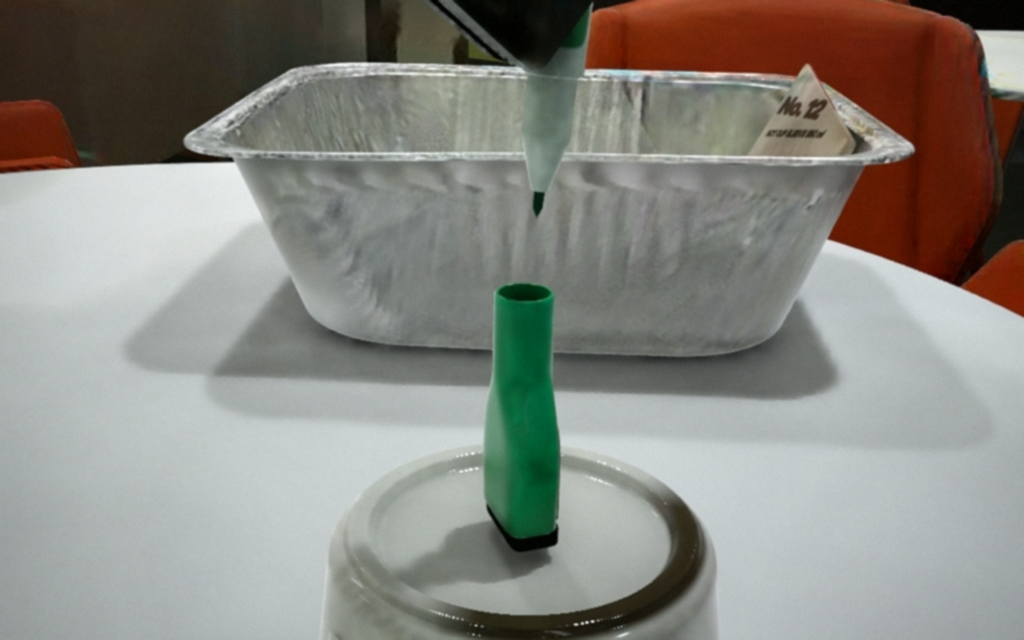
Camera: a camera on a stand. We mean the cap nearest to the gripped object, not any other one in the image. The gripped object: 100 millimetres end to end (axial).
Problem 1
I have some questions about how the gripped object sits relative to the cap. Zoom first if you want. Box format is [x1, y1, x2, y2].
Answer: [370, 80, 730, 440]
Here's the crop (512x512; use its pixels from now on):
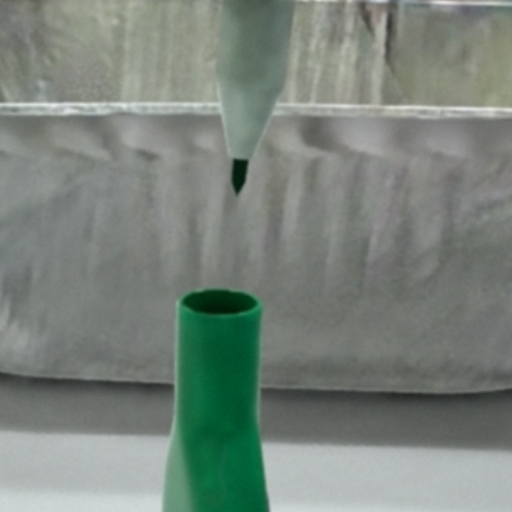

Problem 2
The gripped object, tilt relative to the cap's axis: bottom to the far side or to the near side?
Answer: near side

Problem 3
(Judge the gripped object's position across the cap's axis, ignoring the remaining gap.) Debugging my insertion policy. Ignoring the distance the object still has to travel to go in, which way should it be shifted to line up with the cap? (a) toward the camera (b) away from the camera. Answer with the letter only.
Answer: a

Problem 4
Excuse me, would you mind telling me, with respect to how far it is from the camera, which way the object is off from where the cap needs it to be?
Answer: Too far from the camera

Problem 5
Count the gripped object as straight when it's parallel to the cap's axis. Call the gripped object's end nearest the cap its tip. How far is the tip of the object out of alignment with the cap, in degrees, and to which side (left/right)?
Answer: 5 degrees, left

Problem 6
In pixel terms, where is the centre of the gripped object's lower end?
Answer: [236, 197]

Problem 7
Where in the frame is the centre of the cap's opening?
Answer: [219, 302]

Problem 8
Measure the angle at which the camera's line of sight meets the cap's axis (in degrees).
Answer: 71 deg

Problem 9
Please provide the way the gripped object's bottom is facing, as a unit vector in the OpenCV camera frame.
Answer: [-0.11, 0.94, 0.31]

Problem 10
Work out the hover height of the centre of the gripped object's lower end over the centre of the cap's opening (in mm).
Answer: 13 mm

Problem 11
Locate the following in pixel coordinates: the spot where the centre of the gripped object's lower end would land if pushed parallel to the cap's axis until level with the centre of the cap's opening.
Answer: [233, 300]

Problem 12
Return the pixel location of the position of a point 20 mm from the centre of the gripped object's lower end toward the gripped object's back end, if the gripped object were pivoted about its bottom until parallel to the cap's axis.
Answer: [241, 32]
